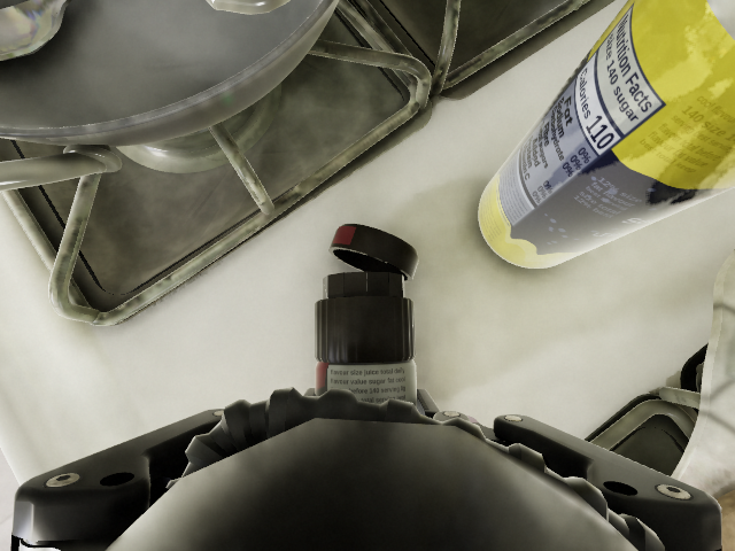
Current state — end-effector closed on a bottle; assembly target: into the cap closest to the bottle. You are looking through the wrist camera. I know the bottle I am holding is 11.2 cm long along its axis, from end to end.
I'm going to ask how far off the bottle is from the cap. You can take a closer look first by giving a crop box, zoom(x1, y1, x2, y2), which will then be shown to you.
zoom(290, 220, 510, 440)
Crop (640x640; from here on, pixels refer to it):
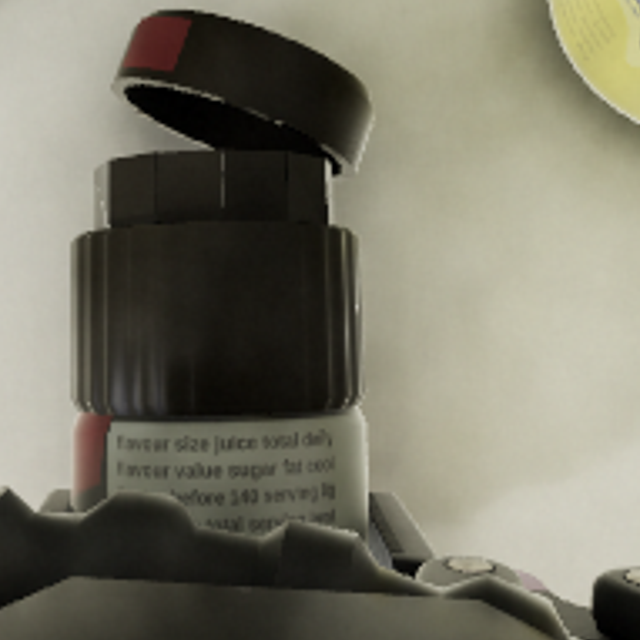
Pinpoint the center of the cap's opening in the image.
[231, 132]
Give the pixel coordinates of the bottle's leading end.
[213, 168]
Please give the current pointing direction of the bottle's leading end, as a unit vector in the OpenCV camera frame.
[-0.02, -0.99, 0.15]
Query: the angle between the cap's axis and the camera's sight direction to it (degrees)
78.5°
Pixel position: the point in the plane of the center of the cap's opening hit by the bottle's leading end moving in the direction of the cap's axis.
[232, 119]
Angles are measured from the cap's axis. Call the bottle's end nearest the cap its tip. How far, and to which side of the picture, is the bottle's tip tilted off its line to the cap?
21.5° to the left
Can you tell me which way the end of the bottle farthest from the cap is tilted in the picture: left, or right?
Right
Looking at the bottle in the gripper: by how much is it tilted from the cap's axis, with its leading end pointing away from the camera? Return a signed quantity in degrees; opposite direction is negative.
-0.4
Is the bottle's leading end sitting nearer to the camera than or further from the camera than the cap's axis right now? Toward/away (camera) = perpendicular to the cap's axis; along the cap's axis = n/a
nearer
